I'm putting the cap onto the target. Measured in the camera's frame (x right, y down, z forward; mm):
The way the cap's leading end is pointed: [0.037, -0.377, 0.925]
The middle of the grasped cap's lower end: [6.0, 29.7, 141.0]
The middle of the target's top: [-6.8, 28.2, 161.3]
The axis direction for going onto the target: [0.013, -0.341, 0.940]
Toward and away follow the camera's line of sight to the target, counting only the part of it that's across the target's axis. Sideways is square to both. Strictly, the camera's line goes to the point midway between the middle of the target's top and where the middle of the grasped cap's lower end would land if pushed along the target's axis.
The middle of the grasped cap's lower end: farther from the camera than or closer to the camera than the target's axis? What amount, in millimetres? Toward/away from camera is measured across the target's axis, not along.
5.9 mm closer
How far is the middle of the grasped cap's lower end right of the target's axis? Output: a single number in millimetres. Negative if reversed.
12.9
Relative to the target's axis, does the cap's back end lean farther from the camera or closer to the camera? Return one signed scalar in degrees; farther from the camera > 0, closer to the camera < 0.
2
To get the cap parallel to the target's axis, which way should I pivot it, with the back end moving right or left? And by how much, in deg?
1° right
